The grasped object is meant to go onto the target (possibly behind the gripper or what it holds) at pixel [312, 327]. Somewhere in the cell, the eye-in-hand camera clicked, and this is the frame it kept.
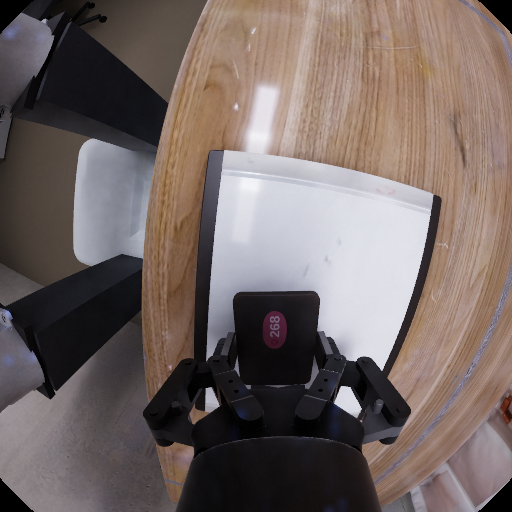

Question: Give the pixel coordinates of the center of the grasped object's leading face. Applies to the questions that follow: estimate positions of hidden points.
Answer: (276, 342)
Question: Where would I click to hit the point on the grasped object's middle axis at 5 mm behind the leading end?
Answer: (276, 346)
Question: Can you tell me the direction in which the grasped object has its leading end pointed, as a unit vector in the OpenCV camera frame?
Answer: [0.05, -0.28, 0.96]
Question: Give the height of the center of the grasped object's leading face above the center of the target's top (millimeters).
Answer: 16
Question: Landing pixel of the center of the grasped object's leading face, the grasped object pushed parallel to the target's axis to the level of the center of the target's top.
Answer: (275, 332)
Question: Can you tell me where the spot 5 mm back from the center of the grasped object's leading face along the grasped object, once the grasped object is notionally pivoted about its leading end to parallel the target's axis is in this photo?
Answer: (276, 345)
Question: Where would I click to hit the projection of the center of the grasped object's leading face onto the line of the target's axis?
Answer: (316, 337)
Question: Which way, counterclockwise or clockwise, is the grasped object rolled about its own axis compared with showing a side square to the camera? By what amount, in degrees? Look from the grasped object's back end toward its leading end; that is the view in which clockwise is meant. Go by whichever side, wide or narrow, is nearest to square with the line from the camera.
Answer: 2 degrees clockwise
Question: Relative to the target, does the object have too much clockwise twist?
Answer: No.
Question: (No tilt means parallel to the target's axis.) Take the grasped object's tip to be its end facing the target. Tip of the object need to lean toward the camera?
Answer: No
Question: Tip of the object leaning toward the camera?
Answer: Yes
